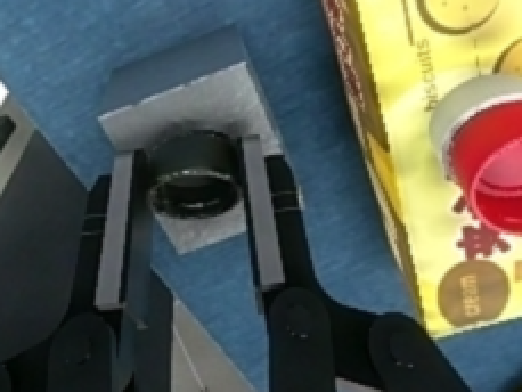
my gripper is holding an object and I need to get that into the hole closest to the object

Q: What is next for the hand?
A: Swing the object's rear end 18.8° closer to the camera, pivoting on its leading end. Shift the object 2 mm right and 9 mm farther from the camera. Then guide it straight in.

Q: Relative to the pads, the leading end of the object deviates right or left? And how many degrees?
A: 0.0°
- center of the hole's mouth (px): (200, 167)
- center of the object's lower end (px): (193, 158)
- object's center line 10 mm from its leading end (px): (194, 190)
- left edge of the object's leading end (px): (147, 160)
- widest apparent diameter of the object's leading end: 91 px
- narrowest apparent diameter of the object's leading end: 50 px
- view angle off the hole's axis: 41.3°
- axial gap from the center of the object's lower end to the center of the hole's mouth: 6 mm
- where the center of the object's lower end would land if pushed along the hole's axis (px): (193, 145)
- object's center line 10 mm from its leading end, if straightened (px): (194, 183)
